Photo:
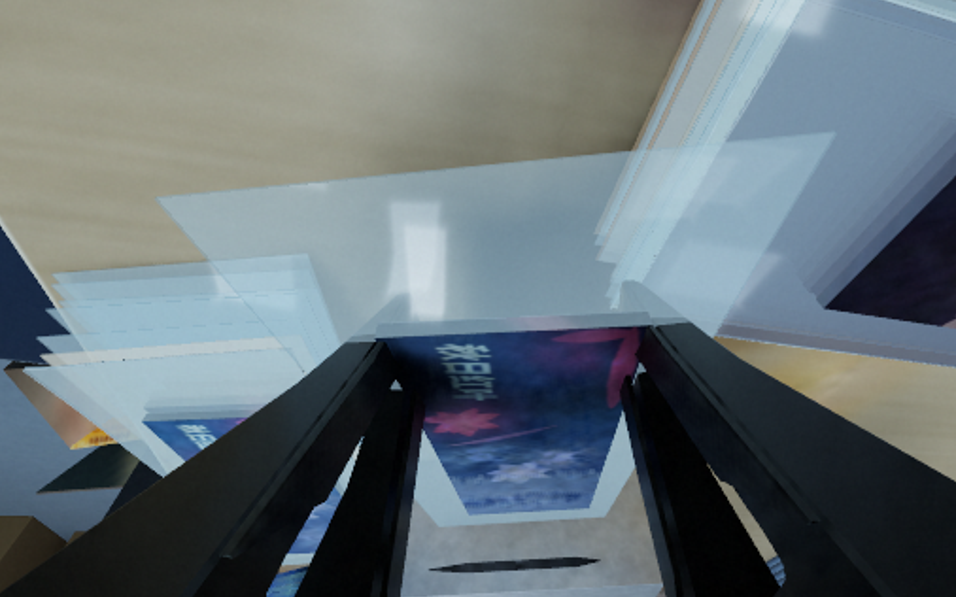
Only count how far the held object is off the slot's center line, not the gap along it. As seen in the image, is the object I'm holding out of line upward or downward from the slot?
upward
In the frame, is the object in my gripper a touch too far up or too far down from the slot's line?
up
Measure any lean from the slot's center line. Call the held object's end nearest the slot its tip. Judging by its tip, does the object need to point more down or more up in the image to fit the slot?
down
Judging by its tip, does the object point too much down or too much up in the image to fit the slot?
up
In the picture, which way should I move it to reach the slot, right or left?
left
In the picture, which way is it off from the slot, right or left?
right
